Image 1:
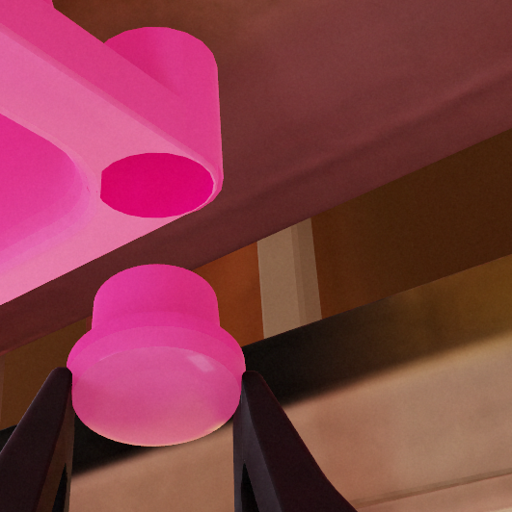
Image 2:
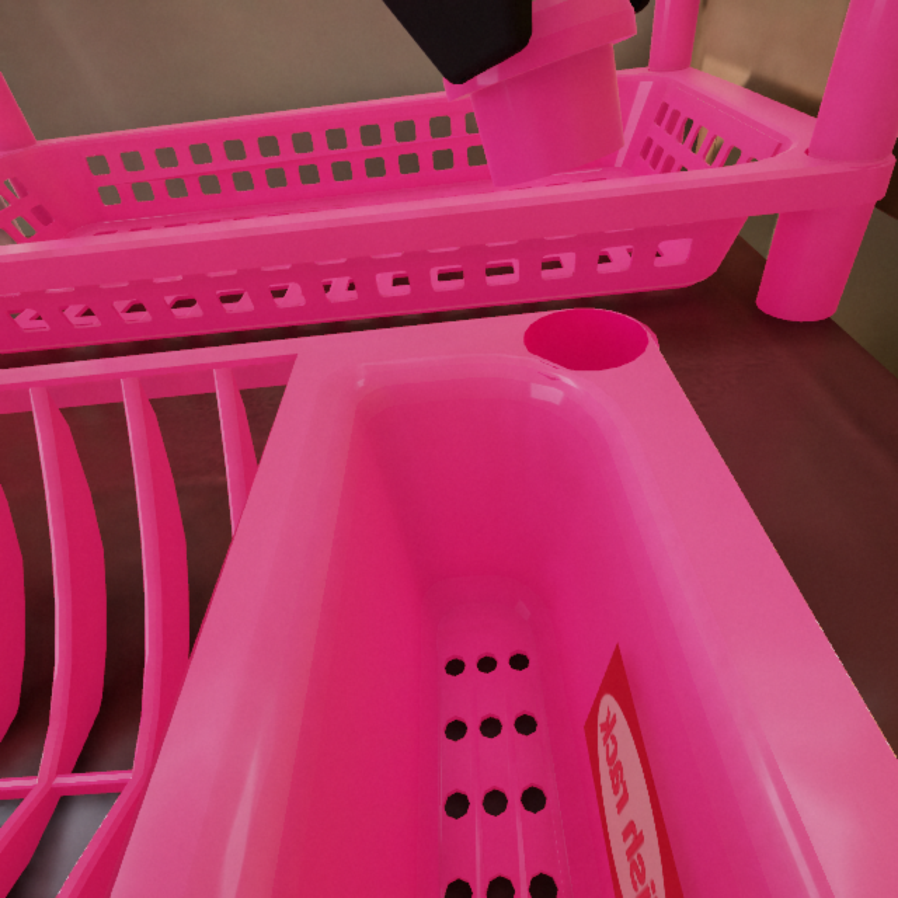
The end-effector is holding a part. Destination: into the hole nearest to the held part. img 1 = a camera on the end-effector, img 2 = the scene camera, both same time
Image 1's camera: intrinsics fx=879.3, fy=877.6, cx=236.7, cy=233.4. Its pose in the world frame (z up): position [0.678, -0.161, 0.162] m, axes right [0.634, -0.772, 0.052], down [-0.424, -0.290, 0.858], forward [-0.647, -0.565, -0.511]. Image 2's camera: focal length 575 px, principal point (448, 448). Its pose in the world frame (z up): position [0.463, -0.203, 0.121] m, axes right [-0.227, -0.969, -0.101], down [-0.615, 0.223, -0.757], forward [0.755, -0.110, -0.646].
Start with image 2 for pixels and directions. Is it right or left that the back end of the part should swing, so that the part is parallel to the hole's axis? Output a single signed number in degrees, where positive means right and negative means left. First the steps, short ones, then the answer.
Leading end at (557, 165)
10 mm back along its center line: (544, 98)
If it were straight, that would be at (558, 96)
The difference has a component of 14.6 px left
At about 6.42 px/mm, that's 14.6 / 6.42 = 2.3 mm
Its back end leans asin(2.3 / 10) = 13° that way, so its leading end points right
=> 13
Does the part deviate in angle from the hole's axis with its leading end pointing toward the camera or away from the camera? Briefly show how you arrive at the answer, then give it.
If it were straight, the part would be seen about 75° from end-on
It's seen about 84° from end-on
Its back end leans 84 - 75 = 9° away from the camera, so its leading end points toward the camera
=> Toward
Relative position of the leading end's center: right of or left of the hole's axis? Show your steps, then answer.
Leading end at (557, 165), hole at (584, 338)
Gap along the axis ≈ 30.8 mm
Pushed straight in, it lands at (553, 328)
Its miss has a component of 30.6 px left
Scale that way ≈ 5.12 px/mm
Offset = 30.6 / 5.12 = 6.0 mm
=> Left
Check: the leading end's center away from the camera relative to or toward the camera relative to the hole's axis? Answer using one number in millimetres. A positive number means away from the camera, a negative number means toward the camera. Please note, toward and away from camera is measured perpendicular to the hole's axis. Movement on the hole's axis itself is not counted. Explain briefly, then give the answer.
Image 2: leading end at (557, 165), hole at (584, 338)
Image 1: leading end at (155, 307), hole at (154, 186)
Let g be the gap along the axis, d the offset away from image 2's camera, and s the offset to the right in image 2
s ≈ -6.0 mm
In image 2 it looks 28.5 mm out along the axis: 0.87 g + 0.5 d + 0.01 s = 28.5
In image 1 it looks 0.1 mm across the axis (right is positive): 0.85 d + 0.53 s = 0.1
Solving: g = 30.6 mm, d = 3.9 mm
=> 3.9
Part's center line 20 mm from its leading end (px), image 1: (156, 399)
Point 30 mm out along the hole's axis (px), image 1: (155, 320)
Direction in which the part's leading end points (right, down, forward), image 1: [-0.07, -0.69, 0.72]
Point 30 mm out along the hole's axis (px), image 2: (593, 175)
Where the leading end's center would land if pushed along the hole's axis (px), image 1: (155, 166)
